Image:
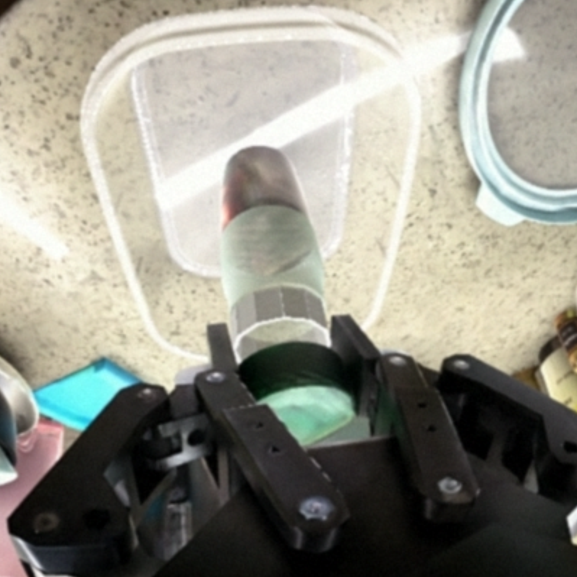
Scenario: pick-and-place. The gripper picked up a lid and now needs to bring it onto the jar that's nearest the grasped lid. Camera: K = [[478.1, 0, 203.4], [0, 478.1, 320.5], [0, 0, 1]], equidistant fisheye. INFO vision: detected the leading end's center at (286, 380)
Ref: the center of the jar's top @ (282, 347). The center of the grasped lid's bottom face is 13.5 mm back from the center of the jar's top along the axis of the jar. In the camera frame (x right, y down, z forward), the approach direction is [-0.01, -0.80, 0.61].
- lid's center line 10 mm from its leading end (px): (291, 404)
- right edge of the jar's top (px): (331, 341)
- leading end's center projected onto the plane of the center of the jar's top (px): (282, 348)

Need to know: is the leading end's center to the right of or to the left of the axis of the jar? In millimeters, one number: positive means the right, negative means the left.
0.2

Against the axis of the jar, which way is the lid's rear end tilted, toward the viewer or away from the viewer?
toward

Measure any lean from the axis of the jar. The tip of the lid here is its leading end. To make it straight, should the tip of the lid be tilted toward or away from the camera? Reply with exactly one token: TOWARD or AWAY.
TOWARD
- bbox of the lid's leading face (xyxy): [227, 340, 343, 413]

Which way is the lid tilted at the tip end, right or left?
Left

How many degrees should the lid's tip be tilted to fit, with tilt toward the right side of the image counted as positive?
4°
